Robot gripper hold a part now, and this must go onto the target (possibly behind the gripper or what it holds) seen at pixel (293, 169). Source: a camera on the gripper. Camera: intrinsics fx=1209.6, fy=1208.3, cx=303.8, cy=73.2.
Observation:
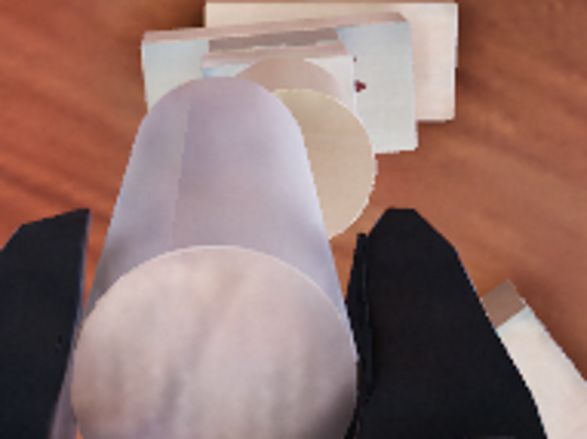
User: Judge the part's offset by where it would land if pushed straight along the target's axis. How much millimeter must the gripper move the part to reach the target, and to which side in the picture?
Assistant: 12.7 mm to the right
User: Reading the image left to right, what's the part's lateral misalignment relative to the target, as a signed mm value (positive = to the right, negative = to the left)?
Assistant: -12.7 mm
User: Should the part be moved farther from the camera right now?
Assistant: Yes
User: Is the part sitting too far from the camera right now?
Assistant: No
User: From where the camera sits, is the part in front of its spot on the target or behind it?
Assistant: in front
